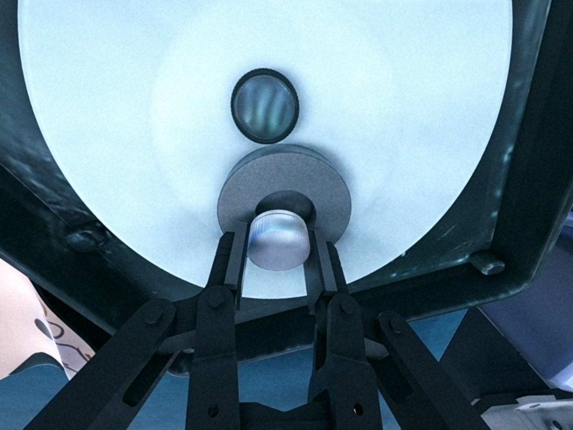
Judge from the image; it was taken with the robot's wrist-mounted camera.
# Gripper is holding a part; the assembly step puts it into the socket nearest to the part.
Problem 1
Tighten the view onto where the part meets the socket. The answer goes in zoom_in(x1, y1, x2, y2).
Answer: zoom_in(240, 150, 380, 290)
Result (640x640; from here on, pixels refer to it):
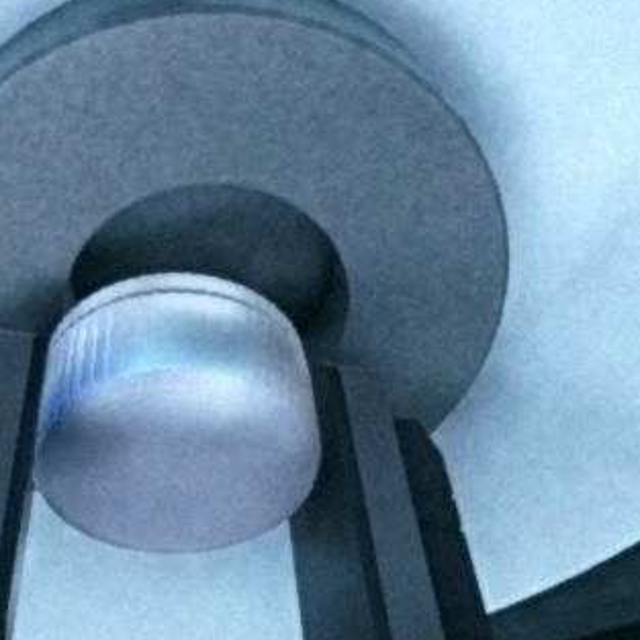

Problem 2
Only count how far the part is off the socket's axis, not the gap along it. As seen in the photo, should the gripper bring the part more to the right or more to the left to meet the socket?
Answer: It should bring it more to the right.

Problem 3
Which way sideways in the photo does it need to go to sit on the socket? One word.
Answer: right

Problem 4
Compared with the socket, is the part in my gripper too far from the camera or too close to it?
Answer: It's too far from the camera.

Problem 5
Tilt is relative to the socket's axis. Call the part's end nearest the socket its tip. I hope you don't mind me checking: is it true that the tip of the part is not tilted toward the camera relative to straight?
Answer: No

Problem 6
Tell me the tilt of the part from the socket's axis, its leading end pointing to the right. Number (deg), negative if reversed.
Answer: +2

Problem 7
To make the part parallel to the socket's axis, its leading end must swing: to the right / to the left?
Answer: Left

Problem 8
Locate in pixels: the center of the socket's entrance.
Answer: (207, 312)

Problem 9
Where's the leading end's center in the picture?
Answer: (175, 368)

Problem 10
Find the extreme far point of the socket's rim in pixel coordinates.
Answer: (214, 422)

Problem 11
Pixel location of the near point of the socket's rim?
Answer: (199, 182)

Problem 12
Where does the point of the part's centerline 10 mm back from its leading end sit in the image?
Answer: (176, 430)

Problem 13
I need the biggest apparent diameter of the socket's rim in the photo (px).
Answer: 285

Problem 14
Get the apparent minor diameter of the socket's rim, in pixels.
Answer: 239

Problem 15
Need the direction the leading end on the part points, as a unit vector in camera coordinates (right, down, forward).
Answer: [-0.03, -0.67, 0.74]

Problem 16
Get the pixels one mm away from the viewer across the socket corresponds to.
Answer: 6.7

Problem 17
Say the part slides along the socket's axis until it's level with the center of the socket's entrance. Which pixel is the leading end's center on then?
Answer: (175, 354)

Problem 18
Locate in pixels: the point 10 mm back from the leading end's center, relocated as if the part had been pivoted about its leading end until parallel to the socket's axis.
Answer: (178, 420)

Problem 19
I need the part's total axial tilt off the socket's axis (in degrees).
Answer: 10
